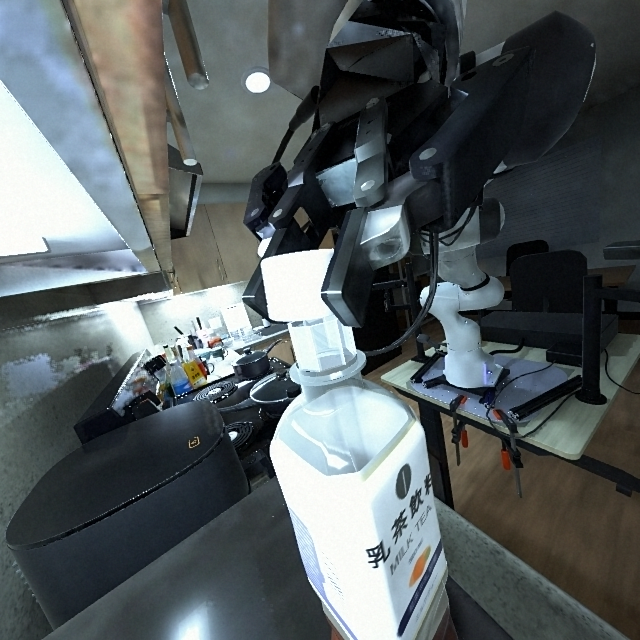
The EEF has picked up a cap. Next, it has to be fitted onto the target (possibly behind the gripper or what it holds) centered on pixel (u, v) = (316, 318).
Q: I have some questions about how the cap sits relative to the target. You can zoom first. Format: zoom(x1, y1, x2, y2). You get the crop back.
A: zoom(230, 220, 370, 360)
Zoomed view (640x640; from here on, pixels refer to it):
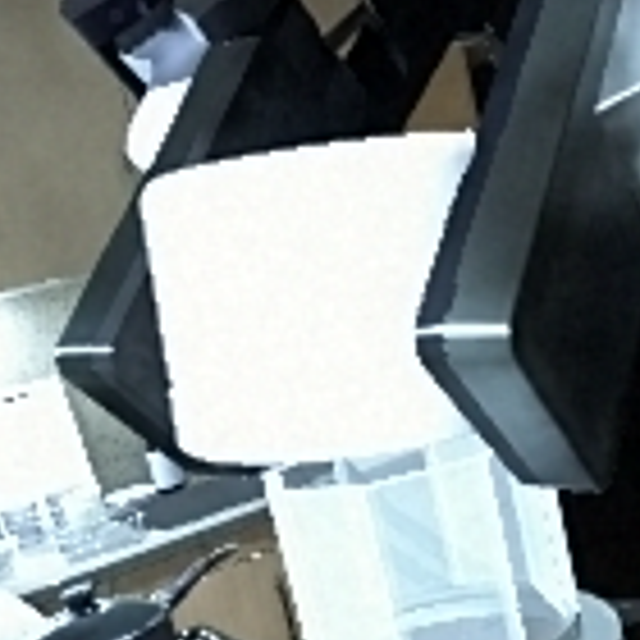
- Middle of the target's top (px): (396, 449)
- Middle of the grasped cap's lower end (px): (367, 416)
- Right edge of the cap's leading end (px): (548, 391)
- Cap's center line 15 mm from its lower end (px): (343, 239)
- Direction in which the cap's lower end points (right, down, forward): [0.12, 0.97, 0.23]
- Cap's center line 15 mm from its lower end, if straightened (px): (325, 242)
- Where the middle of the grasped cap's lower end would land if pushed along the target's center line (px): (378, 463)

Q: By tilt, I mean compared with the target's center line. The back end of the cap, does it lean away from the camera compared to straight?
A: No

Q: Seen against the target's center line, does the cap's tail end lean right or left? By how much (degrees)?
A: 6 degrees right

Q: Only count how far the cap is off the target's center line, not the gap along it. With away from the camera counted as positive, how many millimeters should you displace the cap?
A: 4.3 mm

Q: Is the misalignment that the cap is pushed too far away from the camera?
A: No
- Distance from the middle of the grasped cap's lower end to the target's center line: 4.7 mm
